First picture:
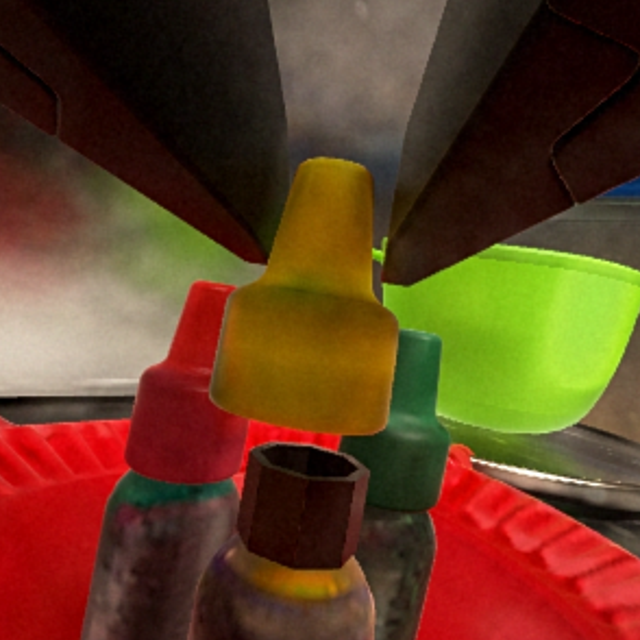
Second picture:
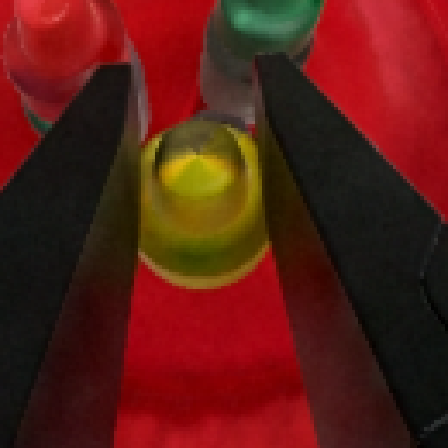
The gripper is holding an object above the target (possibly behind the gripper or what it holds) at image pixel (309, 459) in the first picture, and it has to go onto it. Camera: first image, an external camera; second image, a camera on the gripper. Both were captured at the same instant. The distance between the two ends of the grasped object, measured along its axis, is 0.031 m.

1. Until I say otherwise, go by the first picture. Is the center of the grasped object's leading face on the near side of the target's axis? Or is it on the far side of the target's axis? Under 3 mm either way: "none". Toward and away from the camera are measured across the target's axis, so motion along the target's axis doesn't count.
near side

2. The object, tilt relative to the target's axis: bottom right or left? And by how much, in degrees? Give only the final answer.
1 degree right

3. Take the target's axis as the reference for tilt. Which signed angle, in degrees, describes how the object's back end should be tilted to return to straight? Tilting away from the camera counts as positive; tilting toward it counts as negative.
-2°

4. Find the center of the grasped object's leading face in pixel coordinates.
[296, 414]

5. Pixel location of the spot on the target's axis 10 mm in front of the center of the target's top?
[322, 387]

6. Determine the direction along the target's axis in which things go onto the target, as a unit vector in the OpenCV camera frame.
[-0.17, 0.99, 0.00]

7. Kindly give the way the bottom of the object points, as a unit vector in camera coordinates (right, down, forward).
[-0.16, 0.99, -0.04]

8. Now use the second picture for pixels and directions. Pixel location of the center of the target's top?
[211, 158]

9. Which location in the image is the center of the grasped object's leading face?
[204, 214]

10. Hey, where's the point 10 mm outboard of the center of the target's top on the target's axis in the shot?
[212, 143]

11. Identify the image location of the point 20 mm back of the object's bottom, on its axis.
[200, 181]

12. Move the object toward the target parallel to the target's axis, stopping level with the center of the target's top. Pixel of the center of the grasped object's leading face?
[204, 222]

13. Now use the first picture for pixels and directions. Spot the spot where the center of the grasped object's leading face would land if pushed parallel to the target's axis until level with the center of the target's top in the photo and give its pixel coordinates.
[285, 478]

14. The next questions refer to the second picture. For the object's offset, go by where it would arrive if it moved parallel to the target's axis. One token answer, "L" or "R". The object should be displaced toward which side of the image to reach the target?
R
